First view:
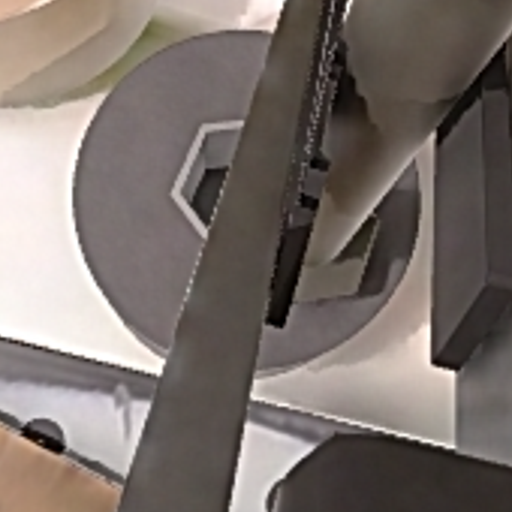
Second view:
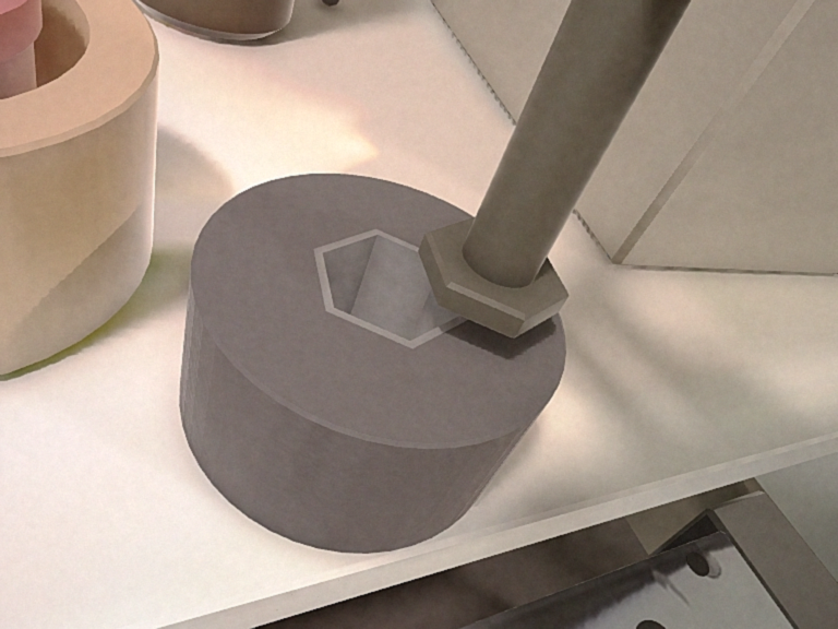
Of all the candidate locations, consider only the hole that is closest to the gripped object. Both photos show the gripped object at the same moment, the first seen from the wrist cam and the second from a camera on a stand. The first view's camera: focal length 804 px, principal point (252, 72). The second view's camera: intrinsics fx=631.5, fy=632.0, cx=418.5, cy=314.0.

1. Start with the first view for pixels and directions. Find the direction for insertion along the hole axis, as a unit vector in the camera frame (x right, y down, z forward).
[-0.07, 0.40, 0.91]
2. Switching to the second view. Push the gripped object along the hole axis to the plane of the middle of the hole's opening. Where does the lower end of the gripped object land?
(470, 316)
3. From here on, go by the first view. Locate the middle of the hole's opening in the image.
(249, 184)
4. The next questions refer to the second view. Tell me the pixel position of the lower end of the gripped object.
(486, 285)
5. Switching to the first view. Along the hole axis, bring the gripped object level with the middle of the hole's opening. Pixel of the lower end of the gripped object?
(299, 245)
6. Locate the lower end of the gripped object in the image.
(304, 236)
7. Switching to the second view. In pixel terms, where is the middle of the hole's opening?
(392, 283)
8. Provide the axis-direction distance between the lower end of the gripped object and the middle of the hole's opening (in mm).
10.1
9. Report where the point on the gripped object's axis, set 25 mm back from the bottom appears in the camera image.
(534, 191)
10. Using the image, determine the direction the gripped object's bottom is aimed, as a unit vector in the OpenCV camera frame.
[-0.31, 0.70, 0.64]
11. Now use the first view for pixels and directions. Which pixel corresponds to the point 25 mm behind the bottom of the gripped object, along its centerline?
(321, 208)
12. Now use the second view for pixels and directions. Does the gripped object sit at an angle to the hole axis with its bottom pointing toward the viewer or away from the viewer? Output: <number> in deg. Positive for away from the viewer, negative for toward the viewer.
-1
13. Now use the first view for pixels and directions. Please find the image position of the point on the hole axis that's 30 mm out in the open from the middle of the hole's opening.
(257, 146)
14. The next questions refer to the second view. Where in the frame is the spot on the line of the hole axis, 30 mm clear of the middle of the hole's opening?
(433, 175)
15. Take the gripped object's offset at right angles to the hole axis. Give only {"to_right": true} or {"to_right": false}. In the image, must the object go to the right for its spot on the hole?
{"to_right": false}
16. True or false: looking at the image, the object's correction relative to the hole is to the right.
False
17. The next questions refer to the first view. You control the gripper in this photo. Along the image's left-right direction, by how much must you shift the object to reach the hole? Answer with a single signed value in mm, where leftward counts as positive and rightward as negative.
+12.5 mm
